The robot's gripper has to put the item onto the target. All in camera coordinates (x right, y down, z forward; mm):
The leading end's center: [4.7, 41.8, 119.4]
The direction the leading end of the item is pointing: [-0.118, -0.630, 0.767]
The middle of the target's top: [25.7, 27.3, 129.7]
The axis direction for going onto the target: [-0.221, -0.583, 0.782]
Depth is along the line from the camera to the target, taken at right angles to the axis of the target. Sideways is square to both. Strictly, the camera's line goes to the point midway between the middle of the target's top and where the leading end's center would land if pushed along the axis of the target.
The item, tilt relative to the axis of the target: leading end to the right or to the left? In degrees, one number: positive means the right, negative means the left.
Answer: 6

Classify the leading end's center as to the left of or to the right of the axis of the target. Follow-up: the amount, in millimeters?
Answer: left, 25 mm

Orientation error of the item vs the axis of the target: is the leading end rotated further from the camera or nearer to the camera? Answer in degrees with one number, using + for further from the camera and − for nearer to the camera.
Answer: -1
